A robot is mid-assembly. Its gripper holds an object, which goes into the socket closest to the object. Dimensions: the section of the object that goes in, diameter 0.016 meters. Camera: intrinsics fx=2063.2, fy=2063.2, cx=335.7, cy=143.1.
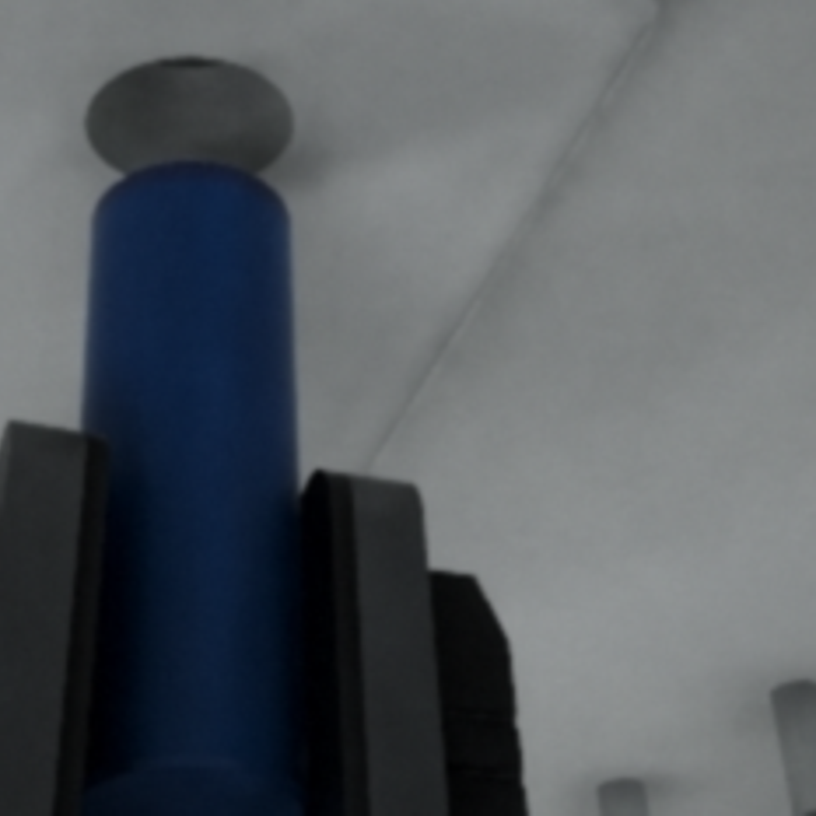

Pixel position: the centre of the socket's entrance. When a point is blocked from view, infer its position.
[189, 126]
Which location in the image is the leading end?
[191, 223]
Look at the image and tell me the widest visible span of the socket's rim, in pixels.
206 px
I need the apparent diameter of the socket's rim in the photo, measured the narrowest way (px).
130 px
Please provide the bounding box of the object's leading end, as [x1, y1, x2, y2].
[91, 156, 291, 286]
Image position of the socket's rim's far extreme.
[190, 189]
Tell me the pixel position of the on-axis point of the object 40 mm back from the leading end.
[184, 677]
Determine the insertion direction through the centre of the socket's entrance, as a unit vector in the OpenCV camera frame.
[-0.04, -0.78, 0.63]
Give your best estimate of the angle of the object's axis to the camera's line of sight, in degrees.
49.2 degrees
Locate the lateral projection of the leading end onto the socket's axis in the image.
[189, 210]
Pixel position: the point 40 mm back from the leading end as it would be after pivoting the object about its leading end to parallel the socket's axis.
[191, 697]
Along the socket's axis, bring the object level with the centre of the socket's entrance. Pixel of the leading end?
[191, 140]
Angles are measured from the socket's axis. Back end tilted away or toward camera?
toward
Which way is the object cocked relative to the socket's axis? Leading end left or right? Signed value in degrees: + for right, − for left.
0.7
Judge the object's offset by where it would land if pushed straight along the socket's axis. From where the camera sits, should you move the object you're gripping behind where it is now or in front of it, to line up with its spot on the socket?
In front
